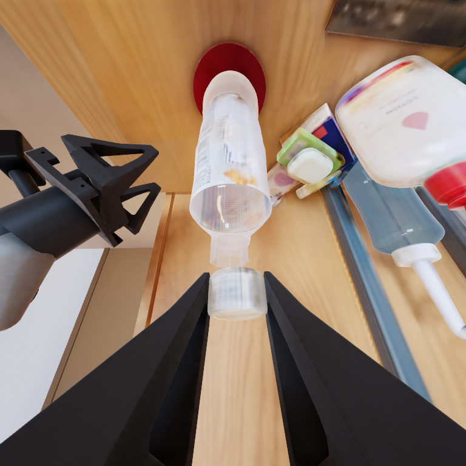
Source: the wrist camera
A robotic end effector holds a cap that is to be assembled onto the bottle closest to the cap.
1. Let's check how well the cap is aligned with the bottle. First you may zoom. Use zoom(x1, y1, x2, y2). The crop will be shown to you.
zoom(160, 210, 280, 330)
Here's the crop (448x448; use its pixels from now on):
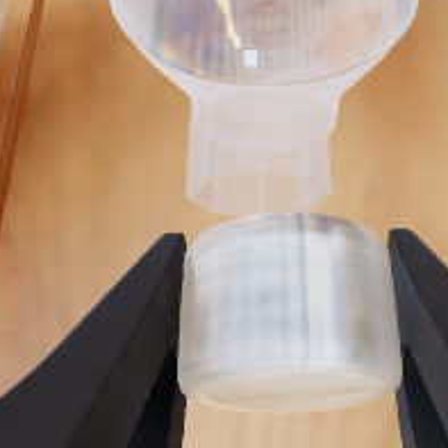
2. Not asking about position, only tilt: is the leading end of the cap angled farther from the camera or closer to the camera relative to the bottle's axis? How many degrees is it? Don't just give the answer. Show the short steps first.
If it were straight, the cap would be seen about 76° from end-on
It's seen about 67° from end-on
Its back end leans 76 - 67 = 9° closer to the camera, so its leading end points farther from the camera
So: Farther, 9°
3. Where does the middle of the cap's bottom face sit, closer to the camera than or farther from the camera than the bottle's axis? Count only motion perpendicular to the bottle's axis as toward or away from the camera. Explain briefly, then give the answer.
Leading end at (286, 249), bottle at (258, 196)
Gap along the axis ≈ 11.2 mm
Pushed straight on, it lands at (285, 177)
Its miss has a component of 19.0 px closer to the camera
Scale that way ≈ 2.15 px/mm
Offset = 19.0 / 2.15 = 8.8 mm
So: Closer
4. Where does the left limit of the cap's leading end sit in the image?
(192, 250)
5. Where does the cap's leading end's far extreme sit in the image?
(285, 282)
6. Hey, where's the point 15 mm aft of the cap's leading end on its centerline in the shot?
(289, 358)
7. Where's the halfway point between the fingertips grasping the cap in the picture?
(287, 262)
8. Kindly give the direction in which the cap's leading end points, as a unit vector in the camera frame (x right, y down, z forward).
[-0.01, -0.80, 0.60]
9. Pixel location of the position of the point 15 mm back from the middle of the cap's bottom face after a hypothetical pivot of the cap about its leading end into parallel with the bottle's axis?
(288, 361)
